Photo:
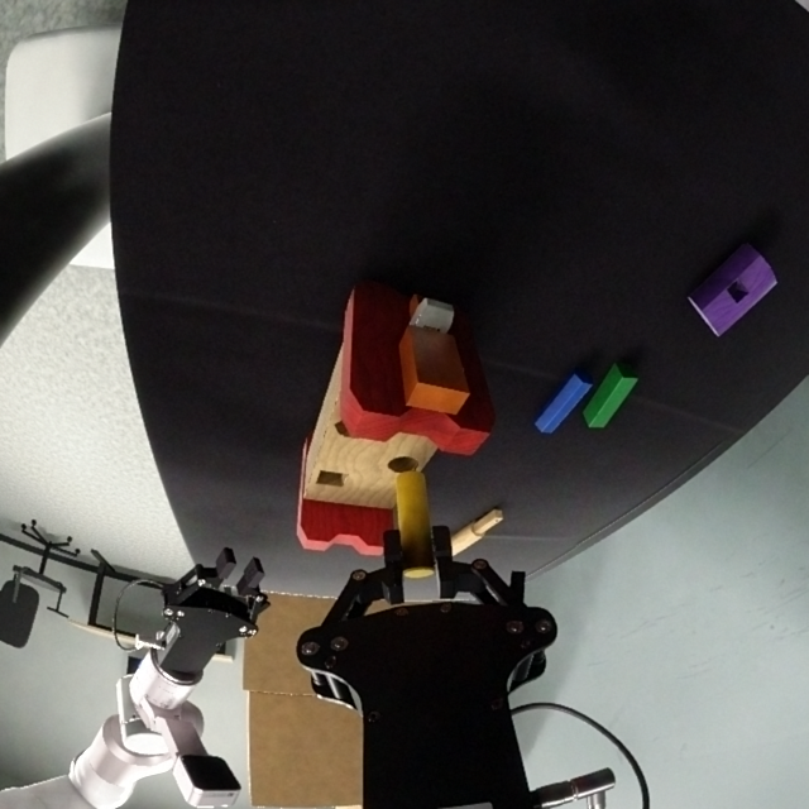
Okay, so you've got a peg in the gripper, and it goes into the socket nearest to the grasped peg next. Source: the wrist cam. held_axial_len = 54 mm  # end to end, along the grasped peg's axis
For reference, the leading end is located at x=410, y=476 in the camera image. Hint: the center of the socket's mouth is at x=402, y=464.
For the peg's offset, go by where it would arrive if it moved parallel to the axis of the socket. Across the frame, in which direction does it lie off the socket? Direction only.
right
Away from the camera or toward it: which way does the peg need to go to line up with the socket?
toward
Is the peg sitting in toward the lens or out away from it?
out
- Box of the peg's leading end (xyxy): [395, 469, 424, 483]
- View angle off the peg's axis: 61°
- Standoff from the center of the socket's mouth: 6 mm
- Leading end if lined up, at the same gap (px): x=403, y=474
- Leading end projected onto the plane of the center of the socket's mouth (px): x=409, y=467
